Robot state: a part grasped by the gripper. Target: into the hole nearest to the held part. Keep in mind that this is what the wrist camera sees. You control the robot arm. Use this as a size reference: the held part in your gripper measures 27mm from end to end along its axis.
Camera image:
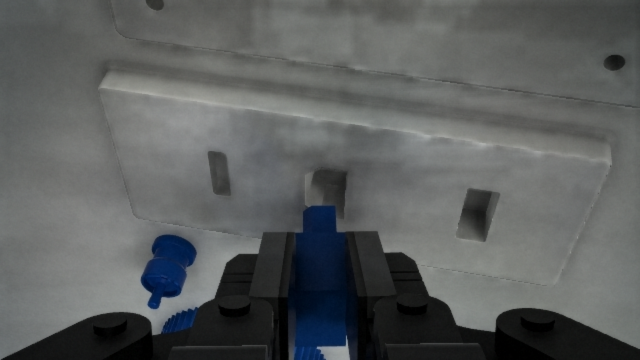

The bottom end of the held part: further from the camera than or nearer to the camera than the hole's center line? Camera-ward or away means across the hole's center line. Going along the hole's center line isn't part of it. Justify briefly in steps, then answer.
Leading end at (318, 228), hole at (325, 193)
Gap along the axis ≈ 8.4 mm
Pushed straight in, it lands at (325, 202)
Its miss has a component of 9.0 px further from the camera
Scale that way ≈ 2.5 px/mm
Offset = 9.0 / 2.5 = 3.6 mm
Answer: Further
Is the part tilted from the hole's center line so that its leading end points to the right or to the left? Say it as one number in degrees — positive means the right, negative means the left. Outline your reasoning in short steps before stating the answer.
Leading end at (318, 228)
20 mm back along its center line: (320, 295)
If it were straight, that would be at (302, 298)
The difference has a component of 16.9 px to the right
At about 4.42 px/mm, that's 16.9 / 4.42 = 3.8 mm
Its tail end leans asin(3.8 / 20) = 11° that way, so its leading end points to the left
Answer: -11
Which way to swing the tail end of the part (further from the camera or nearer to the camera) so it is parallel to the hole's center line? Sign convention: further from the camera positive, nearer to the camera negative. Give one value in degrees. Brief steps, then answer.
Leading end at (318, 228)
20 mm back along its center line: (320, 295)
If it were straight, that would be at (302, 298)
The difference has a component of 5.2 px nearer to the camera
At about 2.32 px/mm, that's 5.2 / 2.32 = 2.2 mm
Its tail end leans asin(2.2 / 20) = 6° that way, so its leading end points further from the camera
Answer: +6
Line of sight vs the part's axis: 48 degrees
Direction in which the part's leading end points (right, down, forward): [-0.02, -0.70, 0.72]
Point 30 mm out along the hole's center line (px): (300, 295)
